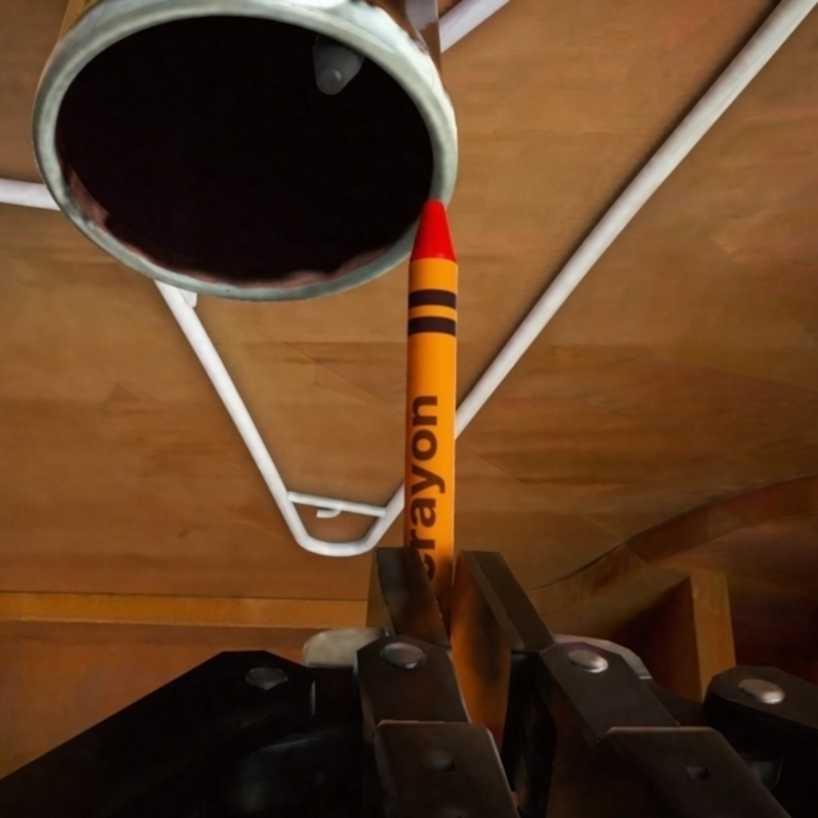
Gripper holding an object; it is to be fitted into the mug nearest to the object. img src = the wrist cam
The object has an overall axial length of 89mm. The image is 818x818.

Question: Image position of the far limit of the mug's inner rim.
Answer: (250, 295)
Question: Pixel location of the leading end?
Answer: (433, 202)
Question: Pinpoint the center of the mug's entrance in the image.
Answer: (243, 178)
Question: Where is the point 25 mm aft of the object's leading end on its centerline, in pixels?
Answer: (431, 346)
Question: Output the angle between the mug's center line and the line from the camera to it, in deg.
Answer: 48°
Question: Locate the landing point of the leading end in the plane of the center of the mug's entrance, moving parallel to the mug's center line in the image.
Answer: (434, 172)
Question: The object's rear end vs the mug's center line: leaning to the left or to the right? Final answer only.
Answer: right
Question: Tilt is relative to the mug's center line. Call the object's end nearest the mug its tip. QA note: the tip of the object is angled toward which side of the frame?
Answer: Left
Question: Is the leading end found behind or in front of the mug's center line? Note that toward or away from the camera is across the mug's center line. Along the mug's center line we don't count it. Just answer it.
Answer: in front
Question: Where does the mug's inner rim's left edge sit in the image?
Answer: (52, 168)
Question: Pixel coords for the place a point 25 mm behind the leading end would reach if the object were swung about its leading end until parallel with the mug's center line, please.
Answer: (433, 324)
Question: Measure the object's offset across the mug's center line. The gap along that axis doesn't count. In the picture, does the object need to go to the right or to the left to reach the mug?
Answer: It needs to go to the left.
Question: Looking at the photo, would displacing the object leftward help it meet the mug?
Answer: Yes
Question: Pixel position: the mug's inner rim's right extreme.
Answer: (435, 188)
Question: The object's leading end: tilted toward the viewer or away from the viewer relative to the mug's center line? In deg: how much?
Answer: toward, 19°
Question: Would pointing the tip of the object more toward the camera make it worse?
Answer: Yes
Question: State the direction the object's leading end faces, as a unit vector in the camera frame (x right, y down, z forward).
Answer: [0.03, -0.99, 0.10]
